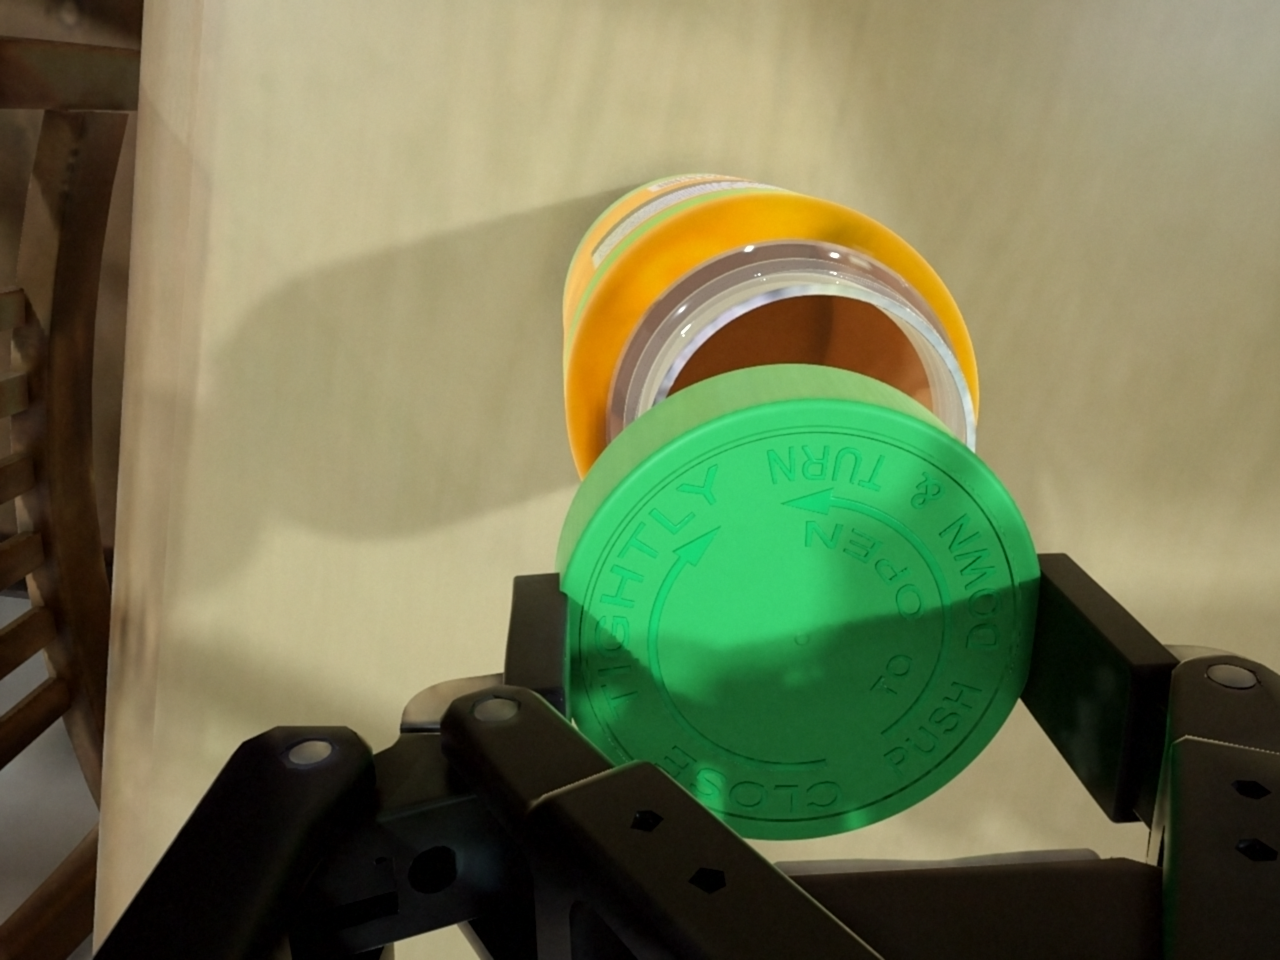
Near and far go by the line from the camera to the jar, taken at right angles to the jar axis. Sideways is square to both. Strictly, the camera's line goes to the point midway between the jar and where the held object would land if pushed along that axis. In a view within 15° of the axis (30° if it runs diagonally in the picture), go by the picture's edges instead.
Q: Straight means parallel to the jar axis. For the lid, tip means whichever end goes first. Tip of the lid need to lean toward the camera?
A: No
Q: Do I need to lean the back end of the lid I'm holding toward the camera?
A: Yes.
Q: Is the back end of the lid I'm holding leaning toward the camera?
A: No.
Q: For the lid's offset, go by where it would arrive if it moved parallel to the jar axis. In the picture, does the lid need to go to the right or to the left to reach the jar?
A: It needs to go to the right.
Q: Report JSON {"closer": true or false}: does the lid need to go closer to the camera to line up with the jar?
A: {"closer": true}
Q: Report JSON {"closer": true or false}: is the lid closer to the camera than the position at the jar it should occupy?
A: {"closer": false}
